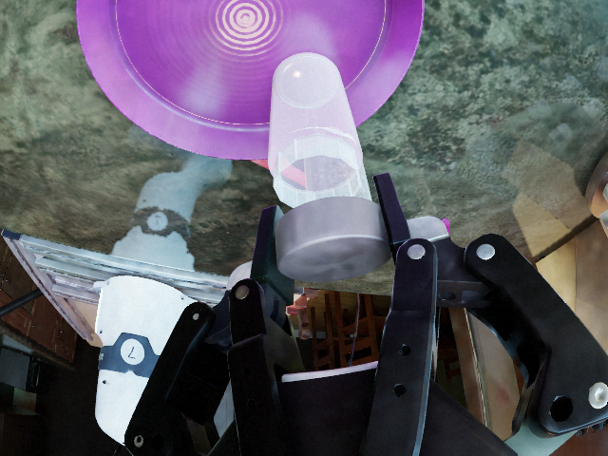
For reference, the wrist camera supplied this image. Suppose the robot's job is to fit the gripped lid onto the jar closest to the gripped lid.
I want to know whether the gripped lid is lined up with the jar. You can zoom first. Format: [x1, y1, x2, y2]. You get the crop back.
[240, 120, 410, 290]
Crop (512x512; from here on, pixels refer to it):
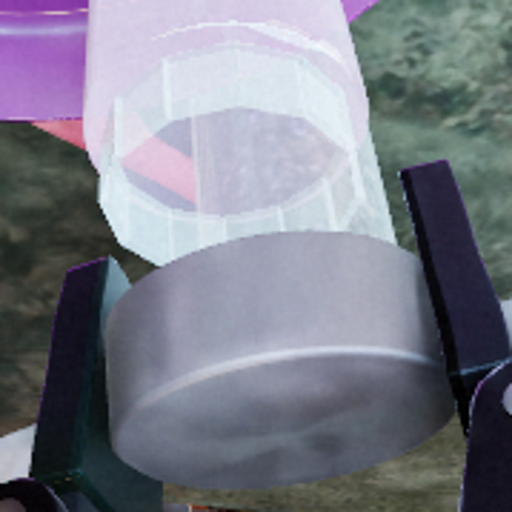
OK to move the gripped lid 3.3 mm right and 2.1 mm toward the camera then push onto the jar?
Not yet. That move goes the wrong way. Tilt the gripped lid's tail end 2° left and 6° toward the camera, pivoting on its leading end. Shift the gripped lid 3.3 mm left and 2.1 mm toward the camera. Then slide it straight on.
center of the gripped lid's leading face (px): (272, 324)
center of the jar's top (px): (234, 198)
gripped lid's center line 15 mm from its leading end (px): (289, 433)
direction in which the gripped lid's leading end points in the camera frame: [-0.10, -0.88, 0.47]
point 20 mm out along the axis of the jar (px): (246, 317)
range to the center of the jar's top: 12.9 cm
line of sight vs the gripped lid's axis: 62°
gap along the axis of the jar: 20.0 mm
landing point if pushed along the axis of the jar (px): (258, 205)
